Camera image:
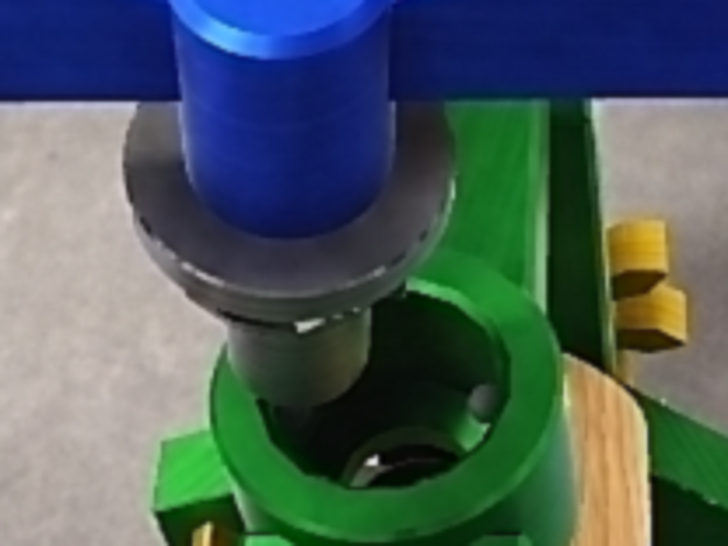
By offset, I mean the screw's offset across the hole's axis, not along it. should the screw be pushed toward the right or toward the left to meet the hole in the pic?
toward the right

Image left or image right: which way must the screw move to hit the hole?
Image right

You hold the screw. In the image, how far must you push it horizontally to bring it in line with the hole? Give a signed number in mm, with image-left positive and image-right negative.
-6.3 mm

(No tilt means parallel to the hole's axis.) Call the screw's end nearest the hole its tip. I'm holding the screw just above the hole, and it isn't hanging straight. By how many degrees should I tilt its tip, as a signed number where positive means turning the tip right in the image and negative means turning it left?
7°

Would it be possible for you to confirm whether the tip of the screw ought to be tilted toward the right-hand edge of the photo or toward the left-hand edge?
It ought to be tilted toward the right-hand edge.

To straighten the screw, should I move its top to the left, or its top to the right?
Top to the left

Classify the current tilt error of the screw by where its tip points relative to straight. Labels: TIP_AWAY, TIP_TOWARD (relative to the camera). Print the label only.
TIP_AWAY

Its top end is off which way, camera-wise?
Toward the camera.

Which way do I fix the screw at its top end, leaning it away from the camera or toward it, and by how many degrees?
Away from the camera, 9°

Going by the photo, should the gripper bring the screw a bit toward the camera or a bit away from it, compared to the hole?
A bit toward the camera, 4.0 mm.

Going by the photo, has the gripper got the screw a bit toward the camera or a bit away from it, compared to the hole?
A bit away from the camera, 4.0 mm.
